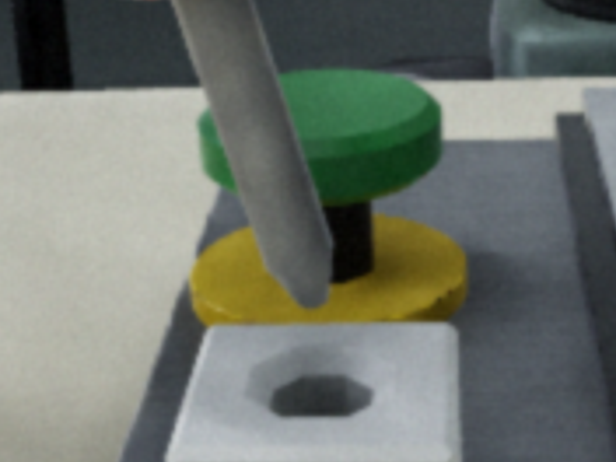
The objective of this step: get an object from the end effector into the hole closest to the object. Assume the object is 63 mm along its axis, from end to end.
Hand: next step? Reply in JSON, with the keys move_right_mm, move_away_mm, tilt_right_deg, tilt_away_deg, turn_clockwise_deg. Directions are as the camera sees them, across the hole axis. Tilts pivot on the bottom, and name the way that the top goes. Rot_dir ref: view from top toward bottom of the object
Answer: {"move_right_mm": 0.0, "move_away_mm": -6.0, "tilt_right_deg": 14, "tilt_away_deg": 2, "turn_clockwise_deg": 0}
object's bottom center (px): (315, 303)
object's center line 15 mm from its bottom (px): (265, 157)
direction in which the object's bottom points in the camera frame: [0.30, 0.89, 0.35]
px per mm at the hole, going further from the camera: 5.5
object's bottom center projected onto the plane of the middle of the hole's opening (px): (318, 348)
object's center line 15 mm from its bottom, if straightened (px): (306, 148)
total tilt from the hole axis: 14 degrees
